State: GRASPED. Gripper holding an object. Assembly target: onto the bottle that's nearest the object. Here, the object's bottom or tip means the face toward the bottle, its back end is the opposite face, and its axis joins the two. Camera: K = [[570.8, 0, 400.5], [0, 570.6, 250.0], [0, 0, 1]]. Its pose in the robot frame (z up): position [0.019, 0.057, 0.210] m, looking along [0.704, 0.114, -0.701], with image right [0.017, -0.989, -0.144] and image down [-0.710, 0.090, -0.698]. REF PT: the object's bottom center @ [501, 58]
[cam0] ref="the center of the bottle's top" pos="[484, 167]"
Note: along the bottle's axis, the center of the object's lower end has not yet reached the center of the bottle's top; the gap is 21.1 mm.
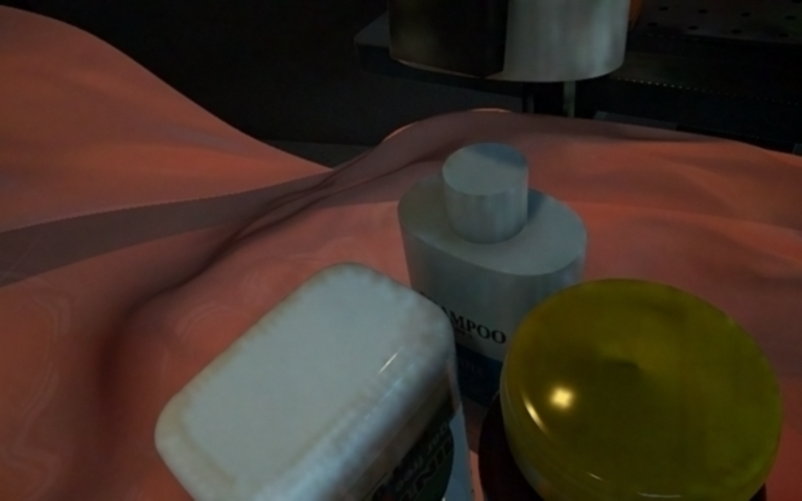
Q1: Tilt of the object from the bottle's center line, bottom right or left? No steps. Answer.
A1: left
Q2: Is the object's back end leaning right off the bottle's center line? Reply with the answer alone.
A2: yes
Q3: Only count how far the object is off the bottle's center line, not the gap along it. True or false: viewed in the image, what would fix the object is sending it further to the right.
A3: False
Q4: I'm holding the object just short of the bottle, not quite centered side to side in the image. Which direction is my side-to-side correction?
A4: Leftward.
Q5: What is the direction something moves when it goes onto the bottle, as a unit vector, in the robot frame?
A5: [0.00, 0.00, -1.00]
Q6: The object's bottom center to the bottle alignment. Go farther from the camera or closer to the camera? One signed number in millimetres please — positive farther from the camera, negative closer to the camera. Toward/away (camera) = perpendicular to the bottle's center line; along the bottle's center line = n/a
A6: -6.3
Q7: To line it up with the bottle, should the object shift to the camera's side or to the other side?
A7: the camera's side
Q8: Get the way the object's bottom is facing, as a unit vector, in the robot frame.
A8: [-0.25, 0.06, -0.97]
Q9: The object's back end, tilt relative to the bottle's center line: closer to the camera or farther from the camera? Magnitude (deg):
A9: farther, 15°
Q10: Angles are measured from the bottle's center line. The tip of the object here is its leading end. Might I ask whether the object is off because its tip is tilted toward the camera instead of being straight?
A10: Yes
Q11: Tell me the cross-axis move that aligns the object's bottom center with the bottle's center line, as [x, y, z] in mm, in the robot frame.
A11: [-6.0, 4.5, 0.0]
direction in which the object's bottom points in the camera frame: [0.07, 0.86, 0.50]
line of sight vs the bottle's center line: 53°
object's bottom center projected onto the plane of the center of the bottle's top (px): [503, 148]
